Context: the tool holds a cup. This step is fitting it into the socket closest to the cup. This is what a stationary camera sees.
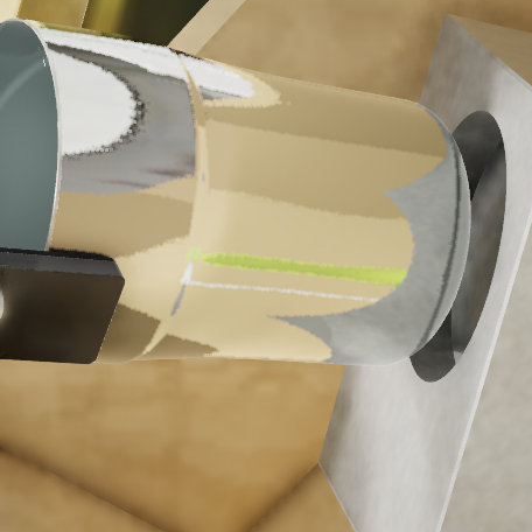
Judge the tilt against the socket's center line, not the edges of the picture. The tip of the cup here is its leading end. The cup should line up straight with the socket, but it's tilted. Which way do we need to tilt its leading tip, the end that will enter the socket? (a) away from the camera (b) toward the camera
b

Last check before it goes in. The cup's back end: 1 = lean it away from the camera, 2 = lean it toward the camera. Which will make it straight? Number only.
1

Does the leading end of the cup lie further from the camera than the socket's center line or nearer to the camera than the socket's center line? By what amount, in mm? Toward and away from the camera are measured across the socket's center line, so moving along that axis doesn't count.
further, 8 mm

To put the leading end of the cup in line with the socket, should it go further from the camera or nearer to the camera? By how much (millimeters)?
nearer, 8 mm

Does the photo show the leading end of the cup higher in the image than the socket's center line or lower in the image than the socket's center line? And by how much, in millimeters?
0 mm

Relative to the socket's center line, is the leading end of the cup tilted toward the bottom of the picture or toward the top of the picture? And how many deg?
up, 4°
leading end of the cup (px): (414, 236)
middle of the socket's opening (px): (453, 246)
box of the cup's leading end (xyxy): [357, 119, 476, 353]
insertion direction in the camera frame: [0.94, 0.19, 0.28]
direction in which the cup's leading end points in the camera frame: [0.87, 0.10, 0.48]
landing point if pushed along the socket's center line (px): (442, 242)
